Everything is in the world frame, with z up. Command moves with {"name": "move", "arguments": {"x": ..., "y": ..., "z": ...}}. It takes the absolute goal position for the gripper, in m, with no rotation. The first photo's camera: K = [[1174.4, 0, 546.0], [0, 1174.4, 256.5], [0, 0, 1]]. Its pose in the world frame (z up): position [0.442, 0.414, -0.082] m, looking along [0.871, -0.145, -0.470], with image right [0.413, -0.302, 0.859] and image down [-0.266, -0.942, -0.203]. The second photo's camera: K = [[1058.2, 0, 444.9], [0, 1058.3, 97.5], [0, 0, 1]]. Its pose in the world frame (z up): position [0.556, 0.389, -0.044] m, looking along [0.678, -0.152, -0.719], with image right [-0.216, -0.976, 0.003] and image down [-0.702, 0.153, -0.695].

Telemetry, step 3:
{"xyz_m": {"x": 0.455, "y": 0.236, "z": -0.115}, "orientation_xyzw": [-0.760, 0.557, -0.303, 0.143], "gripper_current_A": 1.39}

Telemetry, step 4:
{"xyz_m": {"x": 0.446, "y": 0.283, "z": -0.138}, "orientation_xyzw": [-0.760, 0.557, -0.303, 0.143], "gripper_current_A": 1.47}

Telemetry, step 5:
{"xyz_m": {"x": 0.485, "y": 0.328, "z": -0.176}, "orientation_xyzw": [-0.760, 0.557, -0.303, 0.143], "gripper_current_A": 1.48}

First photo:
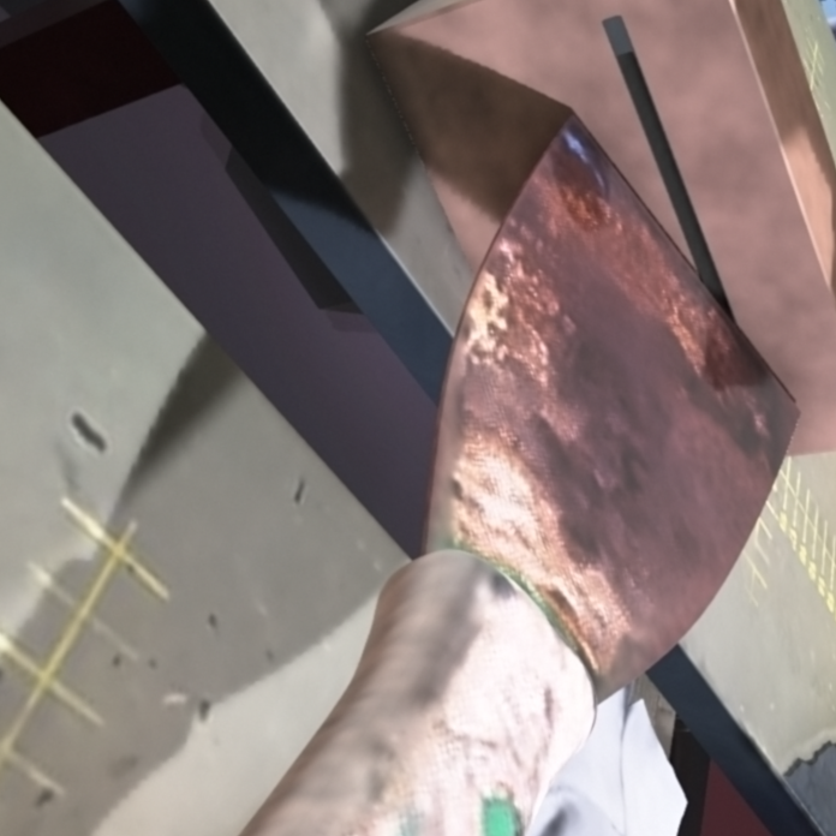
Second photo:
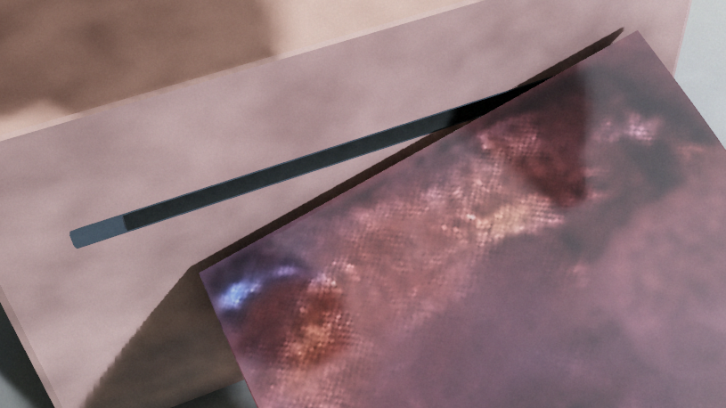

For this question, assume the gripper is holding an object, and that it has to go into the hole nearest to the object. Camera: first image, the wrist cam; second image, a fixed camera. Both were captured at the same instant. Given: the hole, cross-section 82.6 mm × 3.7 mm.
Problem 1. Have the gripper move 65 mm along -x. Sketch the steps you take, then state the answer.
Now at {"x": 0.485, "y": 0.328, "z": -0.176}
Move by {"x": -0.065, "y": 0.000, "z": 0.000}
x: 0.485 - 0.065 = 0.420
y: 0.328 + 0.000 = 0.328
z: -0.176 + 0.000 = -0.176
Final answer: {"name": "move", "arguments": {"x": 0.420, "y": 0.328, "z": -0.176}}
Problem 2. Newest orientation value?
[-0.760, 0.557, -0.303, 0.143]
